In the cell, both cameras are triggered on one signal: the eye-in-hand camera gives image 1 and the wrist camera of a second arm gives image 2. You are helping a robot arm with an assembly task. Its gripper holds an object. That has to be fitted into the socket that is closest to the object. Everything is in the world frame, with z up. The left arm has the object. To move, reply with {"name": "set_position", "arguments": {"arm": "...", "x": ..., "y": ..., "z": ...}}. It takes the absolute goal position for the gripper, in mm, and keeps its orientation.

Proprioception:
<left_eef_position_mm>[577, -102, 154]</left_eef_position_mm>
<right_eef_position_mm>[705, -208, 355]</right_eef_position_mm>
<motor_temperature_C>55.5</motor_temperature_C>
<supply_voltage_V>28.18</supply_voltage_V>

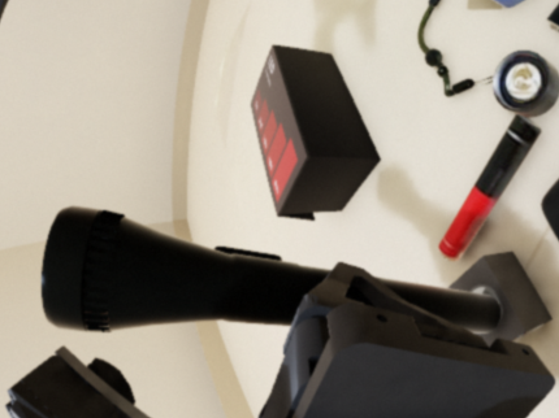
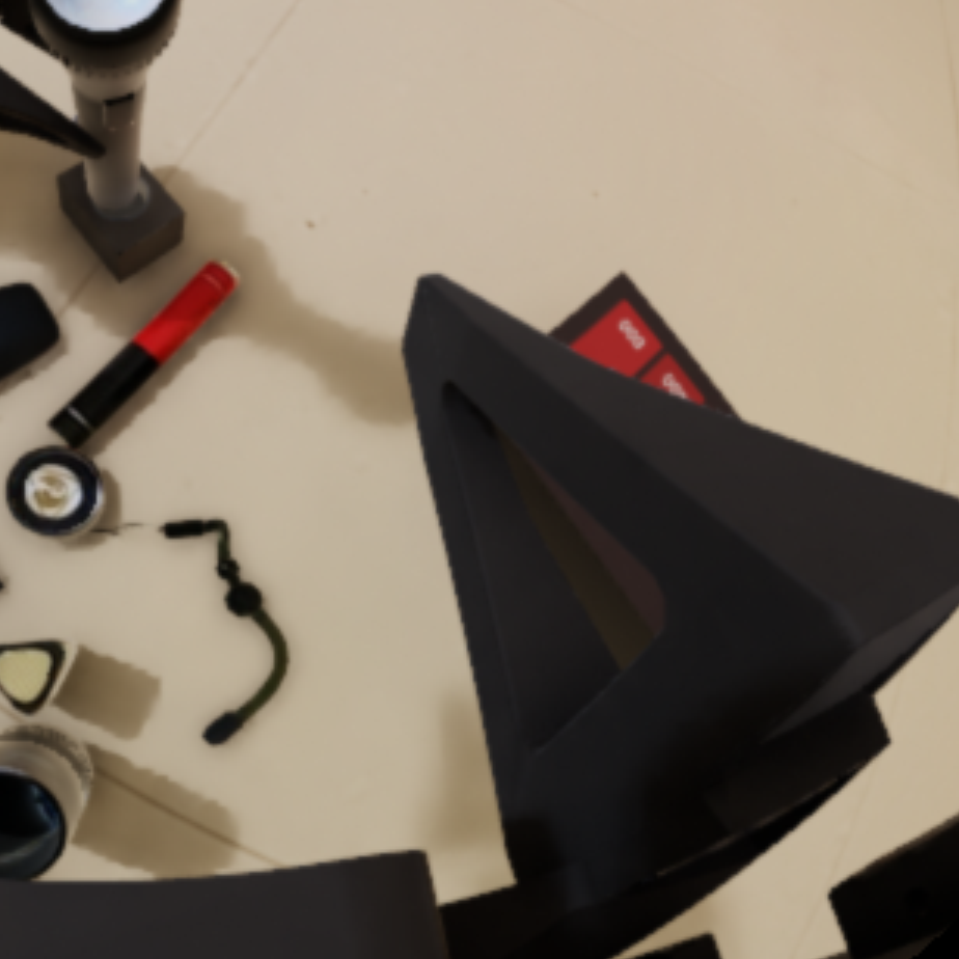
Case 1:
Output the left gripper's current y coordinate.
-102

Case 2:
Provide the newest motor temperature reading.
55.5 C
